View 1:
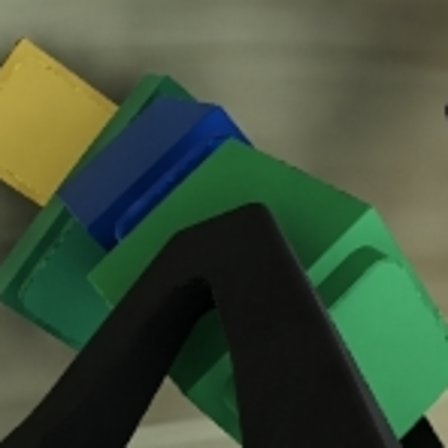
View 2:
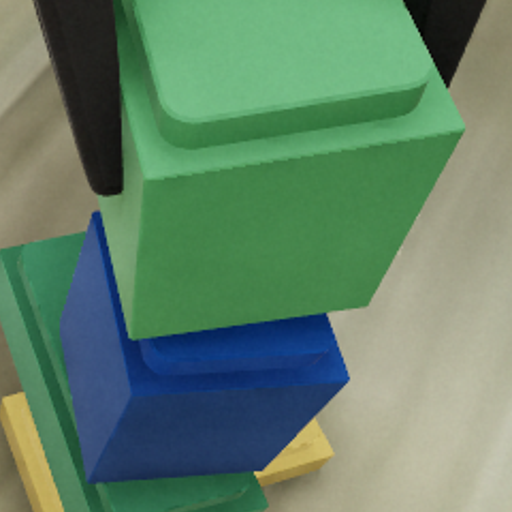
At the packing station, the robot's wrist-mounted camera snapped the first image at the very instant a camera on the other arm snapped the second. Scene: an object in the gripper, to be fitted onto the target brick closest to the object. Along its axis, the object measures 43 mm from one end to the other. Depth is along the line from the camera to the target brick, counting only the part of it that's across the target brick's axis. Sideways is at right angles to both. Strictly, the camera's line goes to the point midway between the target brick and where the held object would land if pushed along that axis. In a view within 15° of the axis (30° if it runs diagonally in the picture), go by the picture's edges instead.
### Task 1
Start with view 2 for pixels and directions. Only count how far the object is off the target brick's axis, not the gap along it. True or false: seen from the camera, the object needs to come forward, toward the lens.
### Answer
True
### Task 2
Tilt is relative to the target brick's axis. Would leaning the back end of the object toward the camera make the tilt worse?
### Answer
Yes
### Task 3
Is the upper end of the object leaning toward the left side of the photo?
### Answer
Yes
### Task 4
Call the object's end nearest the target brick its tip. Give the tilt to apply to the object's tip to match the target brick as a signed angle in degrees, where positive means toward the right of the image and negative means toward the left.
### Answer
-7°
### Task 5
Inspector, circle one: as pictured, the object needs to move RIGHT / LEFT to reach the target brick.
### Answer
Right
